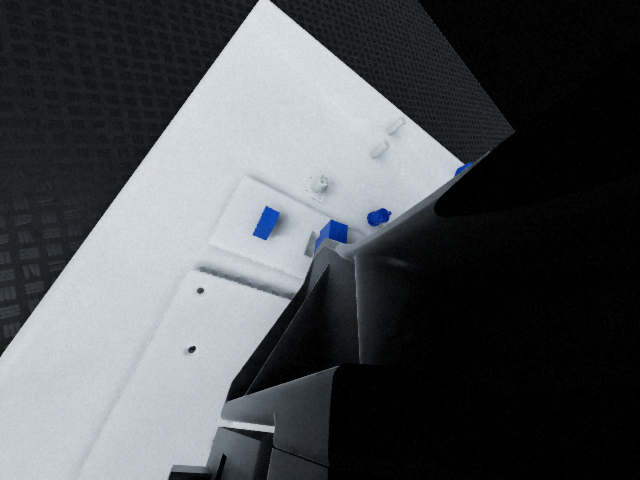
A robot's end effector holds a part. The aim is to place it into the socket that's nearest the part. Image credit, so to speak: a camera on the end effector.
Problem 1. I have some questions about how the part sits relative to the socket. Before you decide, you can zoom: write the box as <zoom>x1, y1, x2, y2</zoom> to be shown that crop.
<zoom>260, 210, 360, 310</zoom>
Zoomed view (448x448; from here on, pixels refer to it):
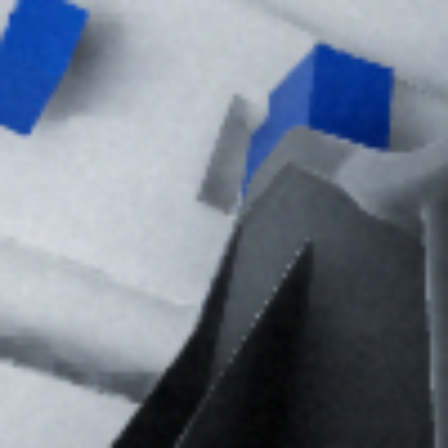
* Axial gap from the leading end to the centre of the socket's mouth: 4.9 mm
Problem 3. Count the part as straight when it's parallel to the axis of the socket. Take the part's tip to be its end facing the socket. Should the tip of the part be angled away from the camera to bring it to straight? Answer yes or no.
yes
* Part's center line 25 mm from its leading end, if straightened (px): [347, 172]
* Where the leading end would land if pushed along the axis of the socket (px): [255, 193]
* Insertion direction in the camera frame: [-0.41, 0.15, 0.90]
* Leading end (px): [268, 190]
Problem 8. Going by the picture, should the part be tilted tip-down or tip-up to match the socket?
tip-up
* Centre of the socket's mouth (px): [243, 157]
